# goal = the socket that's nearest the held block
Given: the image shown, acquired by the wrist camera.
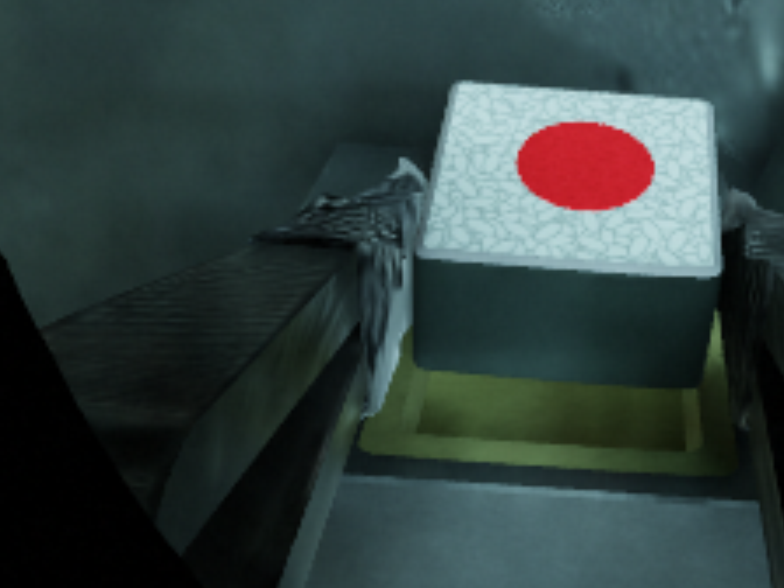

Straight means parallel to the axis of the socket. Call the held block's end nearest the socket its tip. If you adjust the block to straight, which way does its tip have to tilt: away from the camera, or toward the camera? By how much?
Toward the camera, 14 degrees
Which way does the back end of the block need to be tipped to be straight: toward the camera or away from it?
The back end needs to be tipped away from the camera.
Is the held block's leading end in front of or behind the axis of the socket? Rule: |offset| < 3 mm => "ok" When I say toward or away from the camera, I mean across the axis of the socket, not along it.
ok
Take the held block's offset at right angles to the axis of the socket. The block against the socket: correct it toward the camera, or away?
away
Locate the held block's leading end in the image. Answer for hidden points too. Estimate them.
(566, 287)
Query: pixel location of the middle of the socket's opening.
(559, 358)
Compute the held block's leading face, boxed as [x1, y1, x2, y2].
[408, 193, 706, 399]
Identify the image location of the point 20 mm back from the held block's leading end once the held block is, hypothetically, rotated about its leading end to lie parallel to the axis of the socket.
(577, 157)
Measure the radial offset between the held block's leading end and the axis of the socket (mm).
2 mm
